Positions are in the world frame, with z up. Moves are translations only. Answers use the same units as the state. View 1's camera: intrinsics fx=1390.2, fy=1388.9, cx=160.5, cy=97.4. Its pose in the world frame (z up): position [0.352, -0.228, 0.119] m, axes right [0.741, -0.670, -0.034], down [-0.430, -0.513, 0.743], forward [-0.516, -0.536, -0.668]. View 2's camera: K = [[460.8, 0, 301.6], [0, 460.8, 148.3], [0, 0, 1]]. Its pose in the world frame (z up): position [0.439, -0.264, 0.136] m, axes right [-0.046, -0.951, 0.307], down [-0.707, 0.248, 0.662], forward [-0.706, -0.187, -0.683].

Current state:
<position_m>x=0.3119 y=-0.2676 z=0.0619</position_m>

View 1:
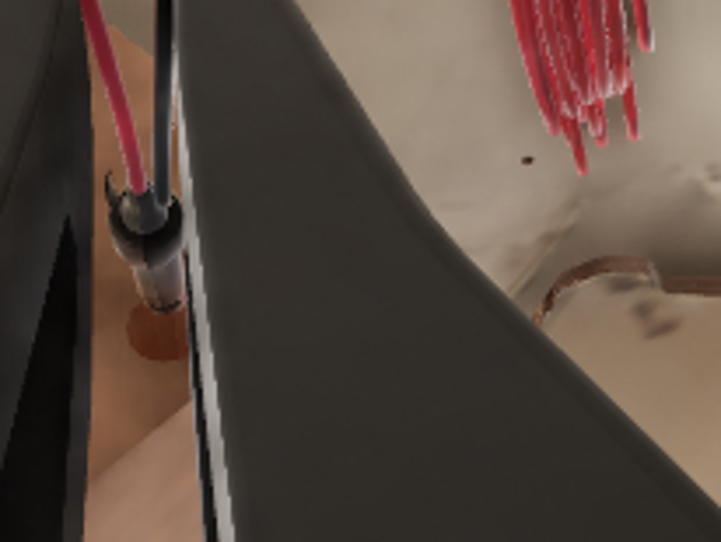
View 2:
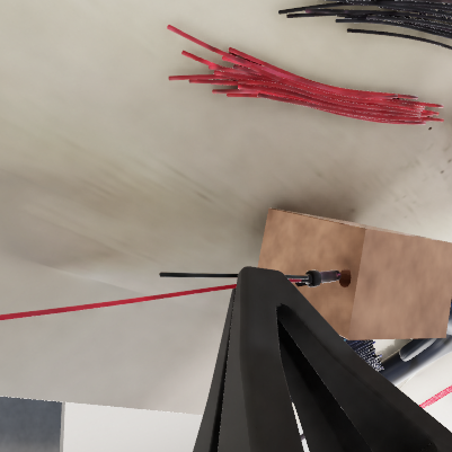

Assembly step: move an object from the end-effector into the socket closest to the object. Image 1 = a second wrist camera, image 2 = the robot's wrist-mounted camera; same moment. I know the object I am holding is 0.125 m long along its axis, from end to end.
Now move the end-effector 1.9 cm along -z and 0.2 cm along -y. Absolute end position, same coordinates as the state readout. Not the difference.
x=0.3119 y=-0.2696 z=0.0429
